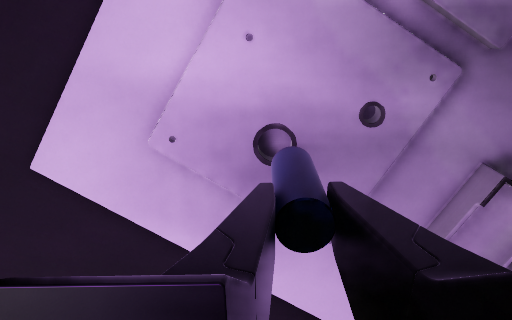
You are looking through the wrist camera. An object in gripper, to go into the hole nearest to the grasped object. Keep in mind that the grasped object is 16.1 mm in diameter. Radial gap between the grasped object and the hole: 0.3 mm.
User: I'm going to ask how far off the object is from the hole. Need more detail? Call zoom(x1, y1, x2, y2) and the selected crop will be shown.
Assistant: zoom(210, 60, 410, 260)
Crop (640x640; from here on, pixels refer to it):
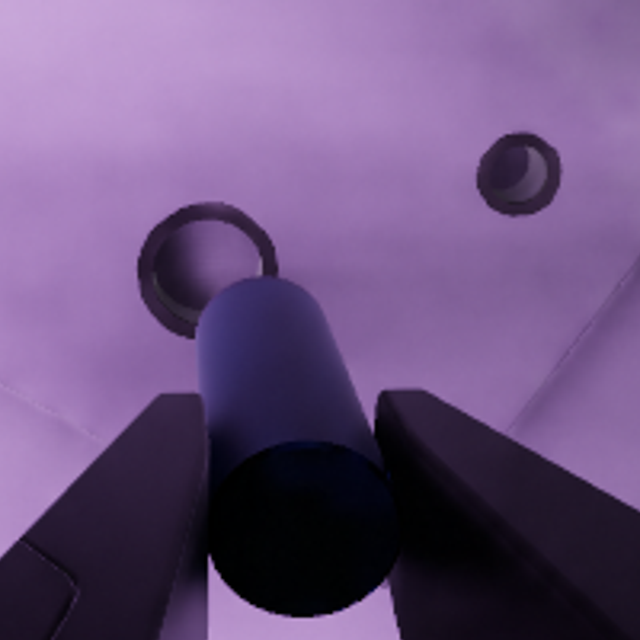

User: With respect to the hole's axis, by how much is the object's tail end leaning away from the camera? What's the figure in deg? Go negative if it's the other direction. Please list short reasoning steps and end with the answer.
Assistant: Leading end at (262, 339)
30 mm back along its center line: (284, 438)
If it were straight, that would be at (287, 442)
The difference has a component of 4.5 px toward the camera
At about 9.52 px/mm, that's 4.5 / 9.52 = 0.5 mm
Its tail end leans asin(0.5 / 30) = 1° that way, so its leading end points away from the camera
Final answer: -1

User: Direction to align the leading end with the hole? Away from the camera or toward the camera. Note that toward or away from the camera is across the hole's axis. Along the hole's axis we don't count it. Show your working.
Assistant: Leading end at (262, 339), hole at (207, 273)
Gap along the axis ≈ 43.2 mm
Pushed straight in, it lands at (239, 246)
Its miss has a component of 20.9 px toward the camera
Scale that way ≈ 6.24 px/mm
Offset = 20.9 / 6.24 = 3.3 mm
Final answer: Away
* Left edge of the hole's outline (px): (153, 284)
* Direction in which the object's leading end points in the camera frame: [0.02, -0.30, 0.95]
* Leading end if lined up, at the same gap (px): (221, 373)
